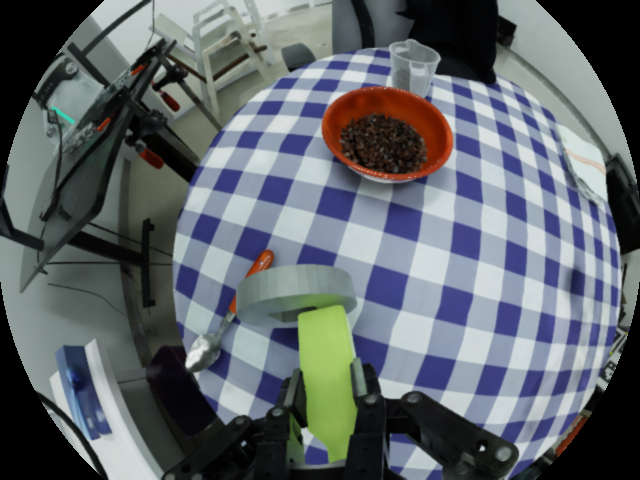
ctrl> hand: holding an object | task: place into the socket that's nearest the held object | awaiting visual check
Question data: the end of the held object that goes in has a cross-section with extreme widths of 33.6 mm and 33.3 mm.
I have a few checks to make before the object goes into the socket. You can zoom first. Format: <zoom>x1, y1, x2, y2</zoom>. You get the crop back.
<zoom>200, 260, 420, 480</zoom>
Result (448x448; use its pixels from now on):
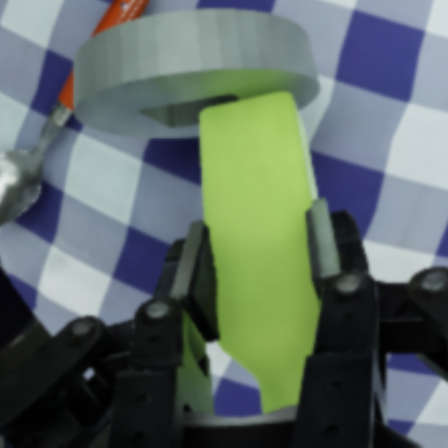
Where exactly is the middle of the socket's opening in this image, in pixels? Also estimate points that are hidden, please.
(198, 113)
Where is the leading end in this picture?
(254, 117)
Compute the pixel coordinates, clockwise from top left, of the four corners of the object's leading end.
(197, 106), (288, 86), (304, 126), (225, 142)
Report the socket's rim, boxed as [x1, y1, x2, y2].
[135, 92, 254, 128]
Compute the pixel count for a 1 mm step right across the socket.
2.7
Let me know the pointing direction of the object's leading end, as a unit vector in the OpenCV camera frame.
[-0.09, -0.66, 0.75]
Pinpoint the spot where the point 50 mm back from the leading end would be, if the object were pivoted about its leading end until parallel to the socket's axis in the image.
(276, 250)
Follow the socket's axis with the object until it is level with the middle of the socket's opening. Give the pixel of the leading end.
(252, 107)
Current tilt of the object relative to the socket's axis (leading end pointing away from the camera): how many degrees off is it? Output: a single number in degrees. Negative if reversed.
15
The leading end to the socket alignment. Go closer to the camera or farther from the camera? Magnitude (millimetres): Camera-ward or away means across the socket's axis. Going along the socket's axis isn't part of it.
Hard to tell from this view: somewhere between 9.0 mm closer and 4.0 mm farther. I'd look again from closer, or from another side.
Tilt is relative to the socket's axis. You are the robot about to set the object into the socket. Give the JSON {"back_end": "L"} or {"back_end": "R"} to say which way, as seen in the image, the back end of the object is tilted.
{"back_end": "L"}
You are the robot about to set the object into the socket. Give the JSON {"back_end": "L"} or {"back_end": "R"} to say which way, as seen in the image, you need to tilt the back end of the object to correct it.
{"back_end": "R"}
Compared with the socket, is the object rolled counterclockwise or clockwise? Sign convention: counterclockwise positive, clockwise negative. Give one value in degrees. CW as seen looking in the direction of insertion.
1
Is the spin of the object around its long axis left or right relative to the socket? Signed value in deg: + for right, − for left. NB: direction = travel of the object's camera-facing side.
-1
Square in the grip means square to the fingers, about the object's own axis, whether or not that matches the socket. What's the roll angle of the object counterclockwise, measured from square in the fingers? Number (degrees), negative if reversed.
2
